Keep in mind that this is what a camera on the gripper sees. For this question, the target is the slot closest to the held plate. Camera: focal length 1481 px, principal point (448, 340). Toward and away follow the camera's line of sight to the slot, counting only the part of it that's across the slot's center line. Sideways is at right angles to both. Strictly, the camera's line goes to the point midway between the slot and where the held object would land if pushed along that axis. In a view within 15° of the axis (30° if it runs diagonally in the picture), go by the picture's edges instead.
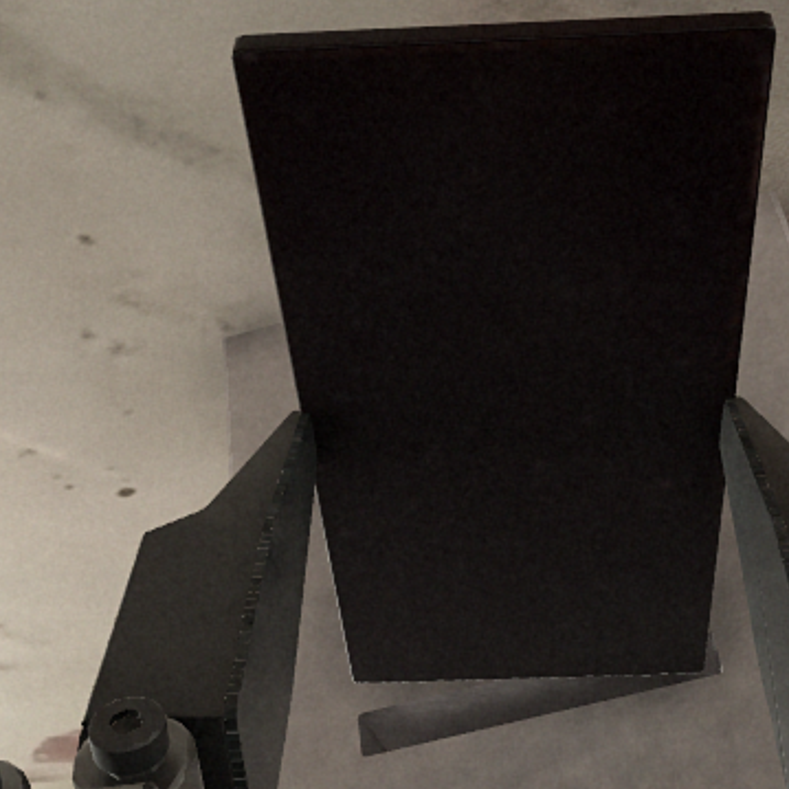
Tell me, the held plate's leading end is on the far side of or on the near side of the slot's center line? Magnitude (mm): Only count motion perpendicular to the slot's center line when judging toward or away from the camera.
far side, 0.4 mm
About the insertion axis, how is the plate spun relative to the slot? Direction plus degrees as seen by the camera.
CW 7°
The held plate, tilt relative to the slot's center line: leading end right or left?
left
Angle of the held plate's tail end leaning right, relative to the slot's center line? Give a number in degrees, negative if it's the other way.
13
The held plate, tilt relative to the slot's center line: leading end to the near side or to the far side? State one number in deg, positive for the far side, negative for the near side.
-4
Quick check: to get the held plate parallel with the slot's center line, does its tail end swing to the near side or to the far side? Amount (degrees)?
near side, 4°
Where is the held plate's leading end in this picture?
(527, 670)
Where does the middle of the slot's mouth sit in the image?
(536, 694)
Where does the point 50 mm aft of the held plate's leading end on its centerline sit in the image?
(517, 446)
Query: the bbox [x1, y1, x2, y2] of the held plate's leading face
[352, 656, 704, 684]
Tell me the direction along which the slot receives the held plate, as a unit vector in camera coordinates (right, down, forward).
[0.24, 0.59, 0.77]
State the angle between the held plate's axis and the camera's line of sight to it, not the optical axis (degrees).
33°
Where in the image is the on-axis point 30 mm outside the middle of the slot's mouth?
(492, 604)
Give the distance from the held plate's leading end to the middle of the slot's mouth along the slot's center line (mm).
7.3 mm
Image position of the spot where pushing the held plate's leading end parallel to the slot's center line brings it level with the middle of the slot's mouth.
(536, 691)
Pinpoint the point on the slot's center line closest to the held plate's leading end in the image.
(526, 674)
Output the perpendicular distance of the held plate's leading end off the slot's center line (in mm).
0.5 mm
